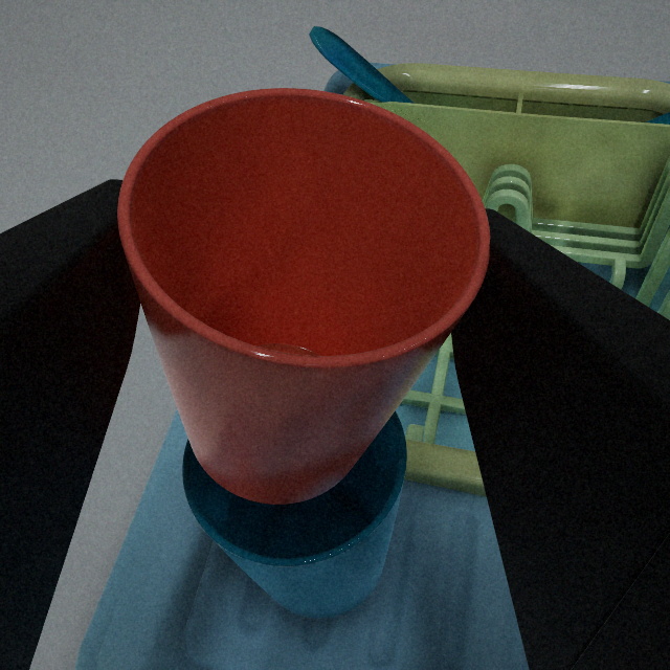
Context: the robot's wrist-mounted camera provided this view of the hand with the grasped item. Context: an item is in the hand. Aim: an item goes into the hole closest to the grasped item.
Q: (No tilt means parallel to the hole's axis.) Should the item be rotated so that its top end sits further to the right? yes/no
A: no
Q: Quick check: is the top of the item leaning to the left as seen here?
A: No.
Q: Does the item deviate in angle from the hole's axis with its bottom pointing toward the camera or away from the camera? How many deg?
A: Away, 7°
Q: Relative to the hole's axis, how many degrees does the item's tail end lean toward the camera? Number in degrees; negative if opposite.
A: 7
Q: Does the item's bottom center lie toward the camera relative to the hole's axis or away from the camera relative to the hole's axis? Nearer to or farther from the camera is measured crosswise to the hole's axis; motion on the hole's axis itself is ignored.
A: Away
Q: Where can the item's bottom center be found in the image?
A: (277, 420)
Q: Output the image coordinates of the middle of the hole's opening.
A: (293, 452)
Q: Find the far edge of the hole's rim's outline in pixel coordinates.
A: (268, 369)
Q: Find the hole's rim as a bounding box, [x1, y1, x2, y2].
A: [189, 364, 399, 557]
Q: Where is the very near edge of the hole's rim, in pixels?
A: (323, 552)
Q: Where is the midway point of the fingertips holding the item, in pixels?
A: (296, 232)
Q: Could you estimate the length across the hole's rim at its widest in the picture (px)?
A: 213 px
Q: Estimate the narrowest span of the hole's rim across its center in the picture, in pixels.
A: 188 px
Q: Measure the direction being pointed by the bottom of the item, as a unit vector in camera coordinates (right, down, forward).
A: [-0.14, 0.55, 0.82]
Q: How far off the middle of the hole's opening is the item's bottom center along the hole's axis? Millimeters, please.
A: 8 mm
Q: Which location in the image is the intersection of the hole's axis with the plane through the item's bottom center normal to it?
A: (287, 432)
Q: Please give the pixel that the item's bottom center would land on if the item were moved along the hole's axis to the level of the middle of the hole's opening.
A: (283, 440)
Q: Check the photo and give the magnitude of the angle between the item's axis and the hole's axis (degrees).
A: 13°
